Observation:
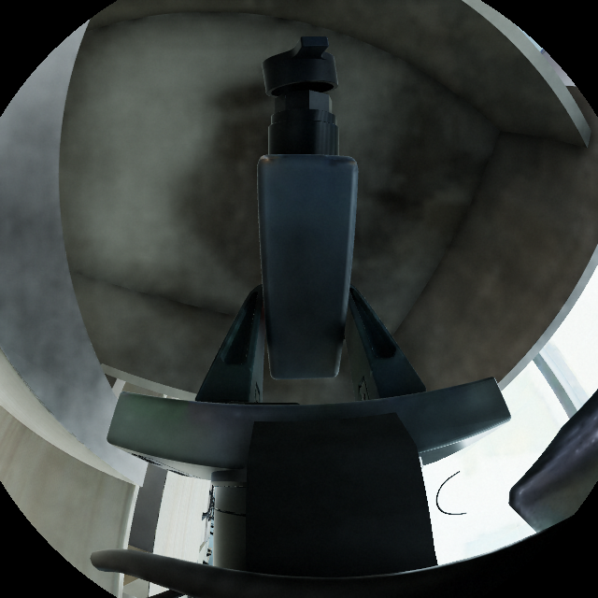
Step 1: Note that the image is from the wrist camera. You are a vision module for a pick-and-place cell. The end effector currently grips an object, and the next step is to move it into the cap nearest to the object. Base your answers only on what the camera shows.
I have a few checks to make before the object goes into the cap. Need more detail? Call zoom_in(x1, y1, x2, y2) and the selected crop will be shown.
zoom_in(180, 0, 430, 250)
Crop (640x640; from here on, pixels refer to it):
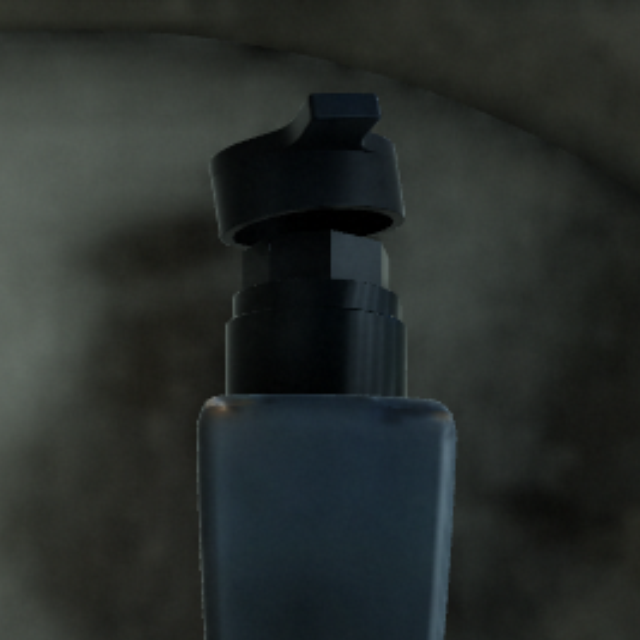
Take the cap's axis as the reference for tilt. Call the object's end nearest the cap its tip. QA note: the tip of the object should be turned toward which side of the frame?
Left
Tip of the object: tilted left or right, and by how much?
Right by 7°
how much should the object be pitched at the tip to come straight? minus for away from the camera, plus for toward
+7°
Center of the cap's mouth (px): (313, 229)
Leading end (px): (317, 253)
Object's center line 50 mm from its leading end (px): (315, 521)
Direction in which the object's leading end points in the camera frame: [0.00, -0.88, -0.48]
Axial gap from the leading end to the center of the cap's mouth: 3.8 mm
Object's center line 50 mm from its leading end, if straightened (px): (349, 514)
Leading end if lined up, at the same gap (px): (316, 248)
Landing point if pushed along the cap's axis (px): (314, 234)
